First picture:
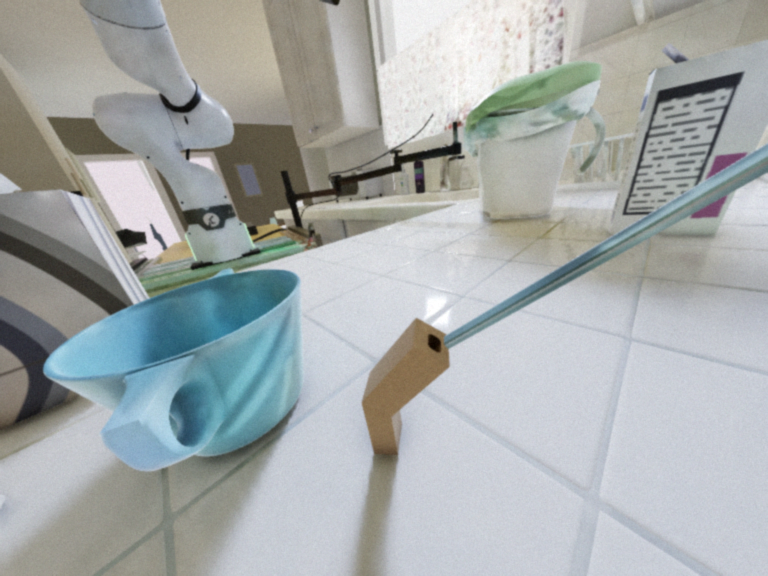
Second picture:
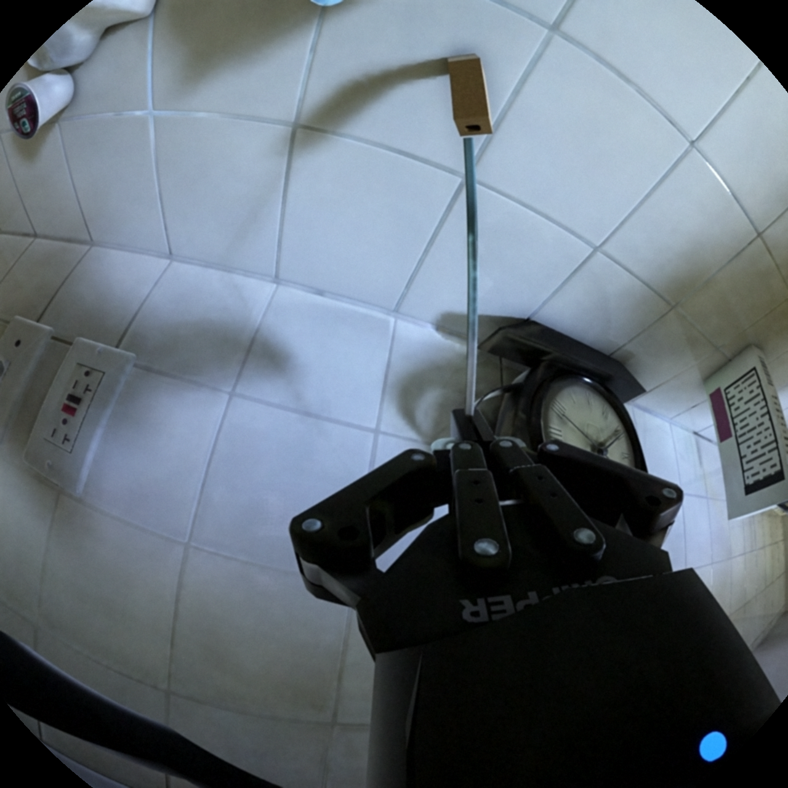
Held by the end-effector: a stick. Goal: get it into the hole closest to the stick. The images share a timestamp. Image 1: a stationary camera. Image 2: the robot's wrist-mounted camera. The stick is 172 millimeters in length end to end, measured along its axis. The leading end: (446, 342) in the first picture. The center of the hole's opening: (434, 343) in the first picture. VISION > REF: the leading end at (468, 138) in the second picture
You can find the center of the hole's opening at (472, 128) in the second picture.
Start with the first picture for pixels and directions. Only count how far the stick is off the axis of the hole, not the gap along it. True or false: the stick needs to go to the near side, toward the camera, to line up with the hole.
False
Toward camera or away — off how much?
1.3 mm toward the camera.
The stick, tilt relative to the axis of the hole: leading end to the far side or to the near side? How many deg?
4 deg to the near side
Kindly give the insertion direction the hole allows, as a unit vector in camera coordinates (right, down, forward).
[-0.47, 0.70, 0.53]
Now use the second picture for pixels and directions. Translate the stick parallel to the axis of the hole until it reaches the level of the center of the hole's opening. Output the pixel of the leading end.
(467, 130)
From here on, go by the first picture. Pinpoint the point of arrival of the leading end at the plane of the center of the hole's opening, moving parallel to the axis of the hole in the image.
(438, 350)
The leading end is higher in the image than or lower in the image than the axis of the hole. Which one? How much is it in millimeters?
2.5 mm lower
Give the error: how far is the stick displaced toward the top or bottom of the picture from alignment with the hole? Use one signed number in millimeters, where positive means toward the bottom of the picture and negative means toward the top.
+2.5 mm
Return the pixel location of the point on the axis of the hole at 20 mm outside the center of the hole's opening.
(475, 302)
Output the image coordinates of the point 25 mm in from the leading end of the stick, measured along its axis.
(521, 299)
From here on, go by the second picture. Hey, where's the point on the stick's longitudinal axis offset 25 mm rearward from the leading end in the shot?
(471, 191)
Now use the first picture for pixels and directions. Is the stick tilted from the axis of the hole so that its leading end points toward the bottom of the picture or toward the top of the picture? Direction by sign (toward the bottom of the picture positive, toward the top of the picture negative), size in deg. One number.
-12
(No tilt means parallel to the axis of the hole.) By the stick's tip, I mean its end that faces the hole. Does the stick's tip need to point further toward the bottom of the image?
Yes
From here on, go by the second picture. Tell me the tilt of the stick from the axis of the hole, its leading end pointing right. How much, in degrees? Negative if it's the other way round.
1
